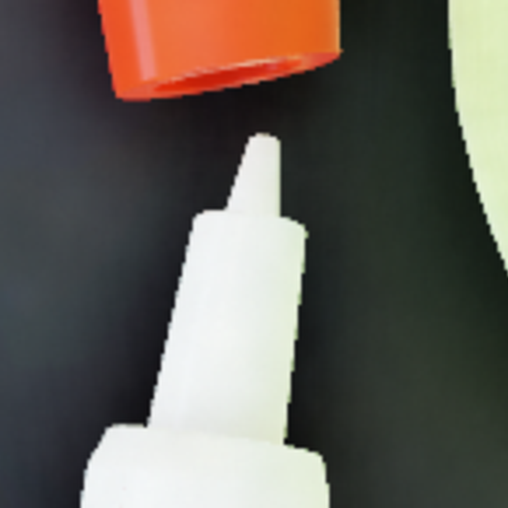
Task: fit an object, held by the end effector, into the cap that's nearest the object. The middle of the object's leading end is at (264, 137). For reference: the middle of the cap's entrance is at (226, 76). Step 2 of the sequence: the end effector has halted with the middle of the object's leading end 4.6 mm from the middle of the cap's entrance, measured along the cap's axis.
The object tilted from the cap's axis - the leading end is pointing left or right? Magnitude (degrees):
right, 16°

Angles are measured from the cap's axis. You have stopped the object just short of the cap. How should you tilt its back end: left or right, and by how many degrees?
Right, 16°

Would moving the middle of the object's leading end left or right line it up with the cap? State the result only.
left

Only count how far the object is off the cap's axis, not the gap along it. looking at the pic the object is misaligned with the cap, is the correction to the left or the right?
to the left

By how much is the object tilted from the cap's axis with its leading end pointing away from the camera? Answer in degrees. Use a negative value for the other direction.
9

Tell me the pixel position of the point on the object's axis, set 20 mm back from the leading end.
(219, 412)

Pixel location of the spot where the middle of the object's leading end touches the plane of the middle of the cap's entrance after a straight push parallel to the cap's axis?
(257, 71)
